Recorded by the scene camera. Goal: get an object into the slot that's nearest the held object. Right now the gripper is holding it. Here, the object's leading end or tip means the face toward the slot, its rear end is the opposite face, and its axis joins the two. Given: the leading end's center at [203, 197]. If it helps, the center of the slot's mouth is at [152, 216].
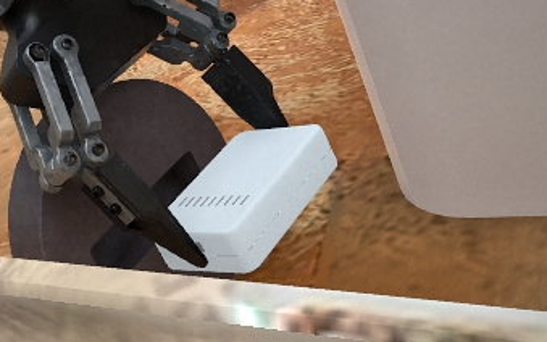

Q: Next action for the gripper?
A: Shift the object 8.0 mm toward the bottom of the picture and 10.3 mm to the near side. Then guide it straight in.
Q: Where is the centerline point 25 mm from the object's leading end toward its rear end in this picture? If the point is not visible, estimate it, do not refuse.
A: [243, 195]
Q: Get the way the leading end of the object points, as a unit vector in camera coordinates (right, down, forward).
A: [-0.71, 0.07, 0.70]
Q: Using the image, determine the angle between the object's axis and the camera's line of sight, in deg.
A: 46
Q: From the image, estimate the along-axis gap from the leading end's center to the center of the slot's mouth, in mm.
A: 23.9
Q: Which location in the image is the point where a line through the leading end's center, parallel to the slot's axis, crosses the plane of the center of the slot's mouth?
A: [167, 198]
